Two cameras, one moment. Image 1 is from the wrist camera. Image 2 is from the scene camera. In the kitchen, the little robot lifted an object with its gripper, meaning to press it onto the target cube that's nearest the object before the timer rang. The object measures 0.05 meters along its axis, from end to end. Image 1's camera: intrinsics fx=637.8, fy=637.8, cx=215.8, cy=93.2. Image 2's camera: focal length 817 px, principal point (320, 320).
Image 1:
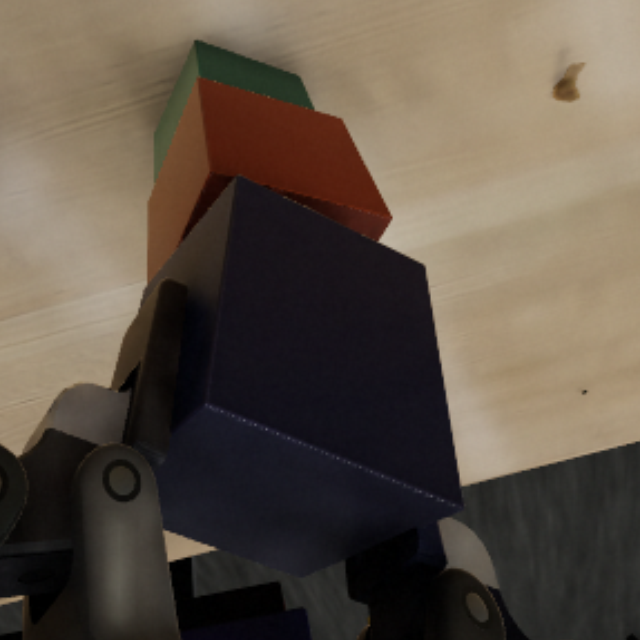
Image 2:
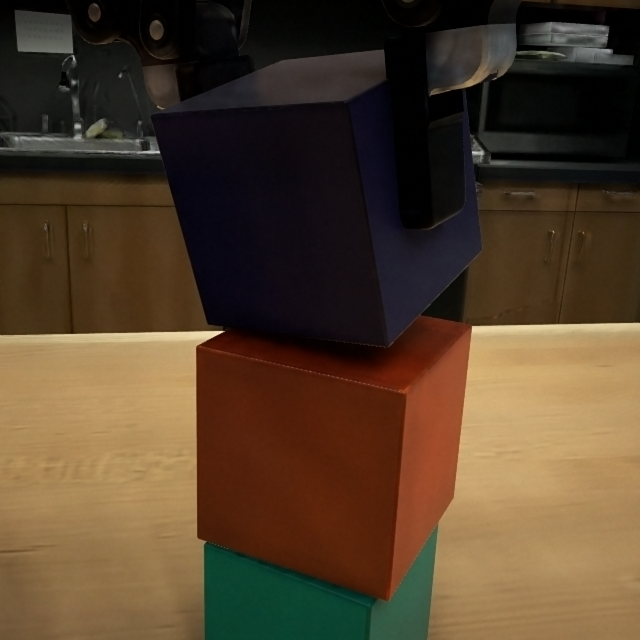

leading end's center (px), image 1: (276, 276)
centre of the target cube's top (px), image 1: (266, 270)
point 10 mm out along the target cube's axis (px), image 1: (273, 299)
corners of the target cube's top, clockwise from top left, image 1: (209, 170), (396, 218), (313, 351), (144, 319)
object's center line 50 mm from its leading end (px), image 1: (259, 505)
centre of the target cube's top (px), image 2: (342, 333)
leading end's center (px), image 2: (348, 287)
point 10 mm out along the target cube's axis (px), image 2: (344, 293)
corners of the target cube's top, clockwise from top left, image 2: (192, 345), (296, 291), (474, 323), (406, 392)
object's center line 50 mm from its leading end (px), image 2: (307, 77)
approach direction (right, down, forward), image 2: [-0.05, 0.95, 0.31]
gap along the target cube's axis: 9.4 mm
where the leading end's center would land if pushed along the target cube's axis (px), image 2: (345, 324)
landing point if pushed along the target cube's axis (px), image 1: (269, 249)

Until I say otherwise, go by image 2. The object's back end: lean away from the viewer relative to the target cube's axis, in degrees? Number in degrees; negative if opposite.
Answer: -8

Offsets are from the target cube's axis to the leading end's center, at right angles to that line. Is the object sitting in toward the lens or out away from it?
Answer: out

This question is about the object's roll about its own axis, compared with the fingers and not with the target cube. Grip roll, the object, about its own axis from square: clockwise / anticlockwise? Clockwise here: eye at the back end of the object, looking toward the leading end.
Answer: clockwise

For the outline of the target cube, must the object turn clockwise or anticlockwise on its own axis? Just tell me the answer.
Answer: anticlockwise

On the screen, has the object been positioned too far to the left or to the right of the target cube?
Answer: It has been positioned too far to the right.

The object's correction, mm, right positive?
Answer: -0.7 mm

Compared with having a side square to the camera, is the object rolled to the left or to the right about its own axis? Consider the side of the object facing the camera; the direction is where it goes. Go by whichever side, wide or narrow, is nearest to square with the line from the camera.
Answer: left

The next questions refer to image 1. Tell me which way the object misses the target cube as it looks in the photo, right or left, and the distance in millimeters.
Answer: Right, 1.9 millimeters

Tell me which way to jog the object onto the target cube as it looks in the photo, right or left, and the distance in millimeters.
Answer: Left, 1.9 millimeters

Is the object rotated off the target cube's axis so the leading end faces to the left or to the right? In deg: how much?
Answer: right, 14°

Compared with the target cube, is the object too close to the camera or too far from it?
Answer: Too close

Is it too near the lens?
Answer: Yes
